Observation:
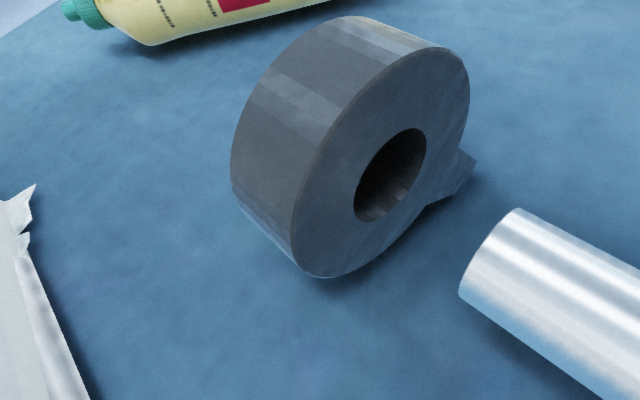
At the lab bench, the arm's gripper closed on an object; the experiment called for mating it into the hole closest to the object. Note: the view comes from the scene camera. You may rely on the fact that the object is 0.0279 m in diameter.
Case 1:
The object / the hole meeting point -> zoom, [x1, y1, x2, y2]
[280, 50, 630, 400]
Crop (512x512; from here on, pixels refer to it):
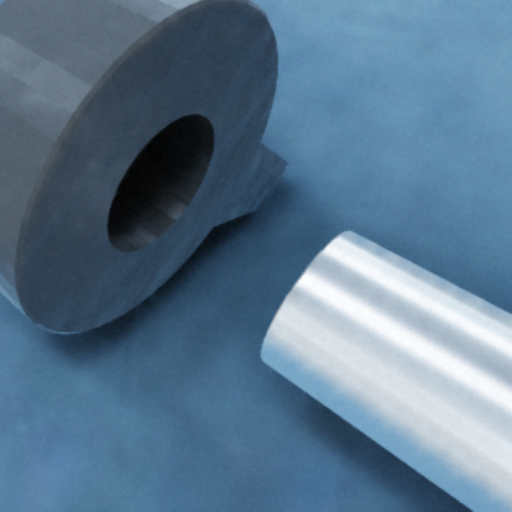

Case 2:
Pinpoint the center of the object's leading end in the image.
[307, 297]

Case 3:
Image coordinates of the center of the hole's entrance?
[163, 186]

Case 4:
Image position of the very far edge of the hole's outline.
[189, 204]

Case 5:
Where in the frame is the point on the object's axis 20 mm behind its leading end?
[419, 366]

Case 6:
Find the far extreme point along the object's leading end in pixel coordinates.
[319, 305]

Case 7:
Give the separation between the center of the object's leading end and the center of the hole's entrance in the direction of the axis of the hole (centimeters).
3.09 cm

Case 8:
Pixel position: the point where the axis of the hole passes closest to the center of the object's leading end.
[305, 279]

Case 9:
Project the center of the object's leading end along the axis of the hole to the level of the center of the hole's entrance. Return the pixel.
[175, 209]

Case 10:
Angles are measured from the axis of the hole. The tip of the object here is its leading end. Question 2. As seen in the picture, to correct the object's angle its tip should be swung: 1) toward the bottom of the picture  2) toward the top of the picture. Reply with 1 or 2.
2

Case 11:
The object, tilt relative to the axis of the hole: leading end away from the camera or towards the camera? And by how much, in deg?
away, 1°

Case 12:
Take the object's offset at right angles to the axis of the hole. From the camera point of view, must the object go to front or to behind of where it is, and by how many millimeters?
To front, 10.7 mm

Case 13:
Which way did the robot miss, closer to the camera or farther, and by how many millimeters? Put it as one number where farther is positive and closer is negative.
+10.7 mm

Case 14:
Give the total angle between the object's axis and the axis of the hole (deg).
3°
